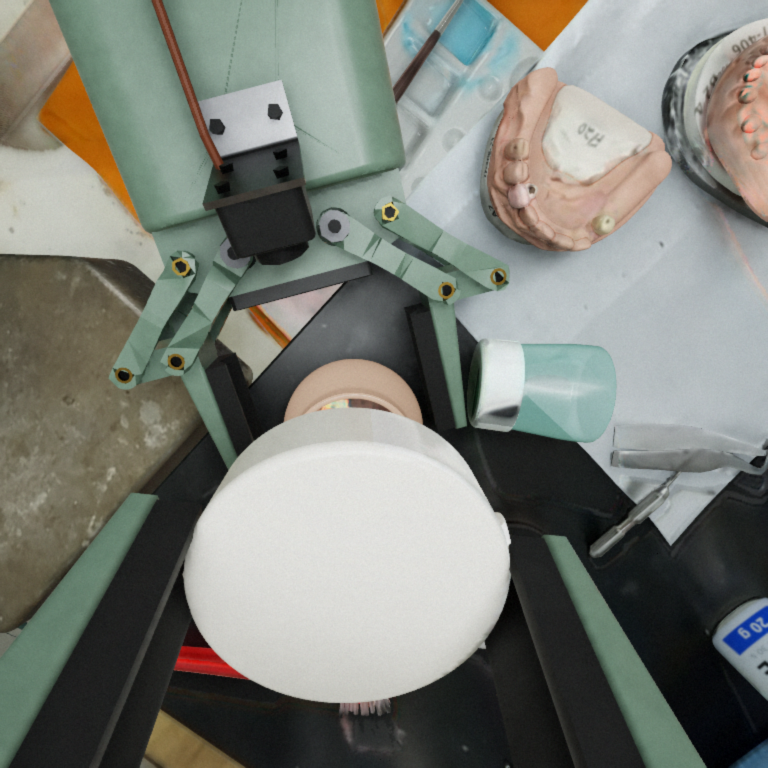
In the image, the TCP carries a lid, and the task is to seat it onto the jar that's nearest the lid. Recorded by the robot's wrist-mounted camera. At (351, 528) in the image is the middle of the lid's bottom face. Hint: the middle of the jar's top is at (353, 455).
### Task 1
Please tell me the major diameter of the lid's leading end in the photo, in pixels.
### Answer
269 px
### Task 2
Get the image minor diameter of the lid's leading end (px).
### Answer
222 px
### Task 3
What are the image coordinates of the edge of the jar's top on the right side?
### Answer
(418, 456)
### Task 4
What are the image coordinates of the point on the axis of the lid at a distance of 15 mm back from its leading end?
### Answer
(350, 581)
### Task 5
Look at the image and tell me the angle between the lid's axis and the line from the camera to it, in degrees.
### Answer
37 degrees
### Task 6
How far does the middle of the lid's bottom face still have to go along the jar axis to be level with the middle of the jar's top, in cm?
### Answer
8.32 cm
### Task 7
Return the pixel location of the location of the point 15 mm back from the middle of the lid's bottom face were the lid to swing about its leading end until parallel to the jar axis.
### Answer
(350, 569)
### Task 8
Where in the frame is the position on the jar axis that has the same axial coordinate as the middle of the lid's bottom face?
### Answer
(352, 588)
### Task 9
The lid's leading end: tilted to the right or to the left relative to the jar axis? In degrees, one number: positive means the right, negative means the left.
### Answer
0
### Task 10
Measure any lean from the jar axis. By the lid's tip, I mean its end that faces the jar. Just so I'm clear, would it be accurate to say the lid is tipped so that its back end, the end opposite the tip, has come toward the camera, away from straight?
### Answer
No
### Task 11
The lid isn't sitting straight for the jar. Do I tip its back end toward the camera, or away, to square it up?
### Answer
Toward
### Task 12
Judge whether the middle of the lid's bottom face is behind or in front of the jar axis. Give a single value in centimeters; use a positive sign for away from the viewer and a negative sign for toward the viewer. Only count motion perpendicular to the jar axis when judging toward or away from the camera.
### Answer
-1.39
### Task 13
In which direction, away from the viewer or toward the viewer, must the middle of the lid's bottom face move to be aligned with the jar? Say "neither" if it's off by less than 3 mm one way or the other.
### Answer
Away
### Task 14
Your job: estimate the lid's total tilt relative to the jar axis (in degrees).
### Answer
9 degrees
